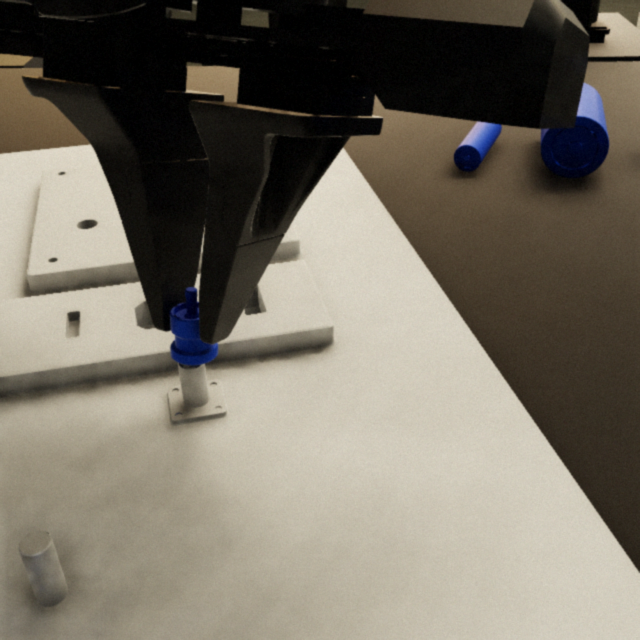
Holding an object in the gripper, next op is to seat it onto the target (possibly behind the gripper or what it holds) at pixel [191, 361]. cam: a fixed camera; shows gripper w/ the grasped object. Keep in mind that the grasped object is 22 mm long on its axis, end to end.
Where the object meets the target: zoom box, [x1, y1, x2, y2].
[120, 270, 240, 390]
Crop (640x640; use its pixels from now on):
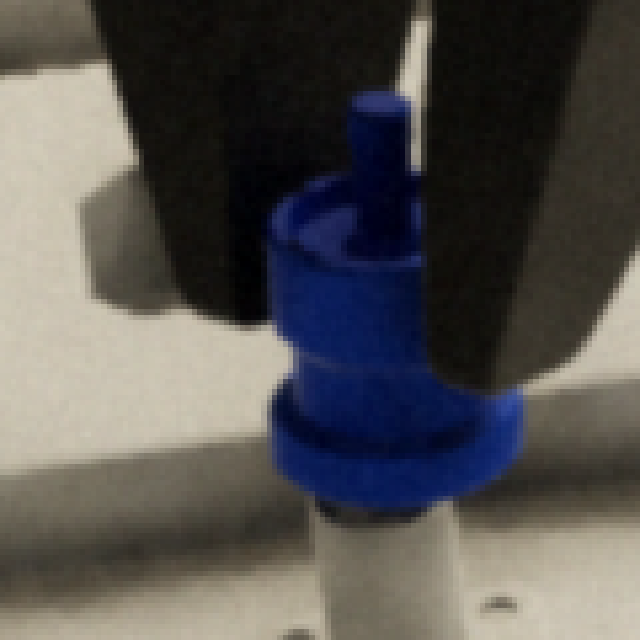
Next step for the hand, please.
Tilt the object's back end 4 deg left and 6 deg closer to the camera, pivoting on its leading end. Move the object 1.4 mm left and 0.9 mm farther from the camera. Then guide it straight on.
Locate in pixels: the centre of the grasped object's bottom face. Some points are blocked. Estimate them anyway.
(397, 447)
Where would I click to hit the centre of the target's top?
(378, 489)
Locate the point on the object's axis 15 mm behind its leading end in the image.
(385, 216)
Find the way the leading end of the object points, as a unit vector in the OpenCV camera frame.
[-0.03, 0.89, 0.46]
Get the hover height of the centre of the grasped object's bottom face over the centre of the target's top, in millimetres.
3.4
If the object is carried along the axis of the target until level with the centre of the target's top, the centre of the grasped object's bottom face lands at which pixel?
(404, 495)
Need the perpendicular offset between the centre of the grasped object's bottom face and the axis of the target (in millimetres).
1.7
